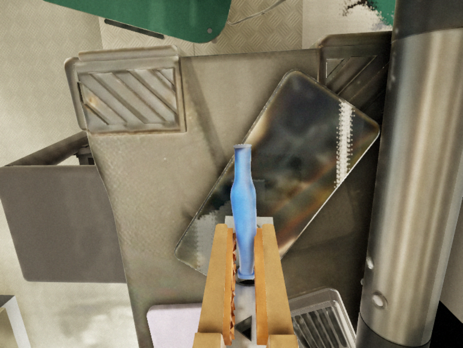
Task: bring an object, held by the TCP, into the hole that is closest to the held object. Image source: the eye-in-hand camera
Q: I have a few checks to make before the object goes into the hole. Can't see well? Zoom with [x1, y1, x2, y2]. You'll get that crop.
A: [190, 230, 290, 330]
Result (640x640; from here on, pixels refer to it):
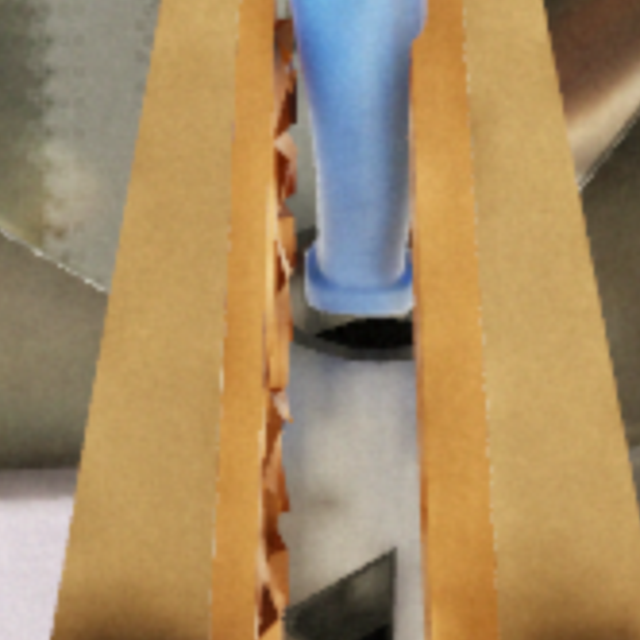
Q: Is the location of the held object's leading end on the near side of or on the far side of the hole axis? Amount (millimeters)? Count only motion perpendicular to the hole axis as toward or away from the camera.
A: Near side, 1.7 mm
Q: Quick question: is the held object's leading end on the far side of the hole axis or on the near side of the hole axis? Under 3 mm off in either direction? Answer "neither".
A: neither
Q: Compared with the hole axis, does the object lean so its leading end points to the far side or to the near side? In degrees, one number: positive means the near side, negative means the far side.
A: 2
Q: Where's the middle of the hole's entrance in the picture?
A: (363, 283)
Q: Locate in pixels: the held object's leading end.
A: (361, 305)
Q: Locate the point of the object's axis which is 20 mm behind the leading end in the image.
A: (356, 196)
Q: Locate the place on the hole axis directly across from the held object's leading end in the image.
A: (363, 282)
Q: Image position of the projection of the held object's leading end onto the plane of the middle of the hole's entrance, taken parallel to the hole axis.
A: (361, 306)
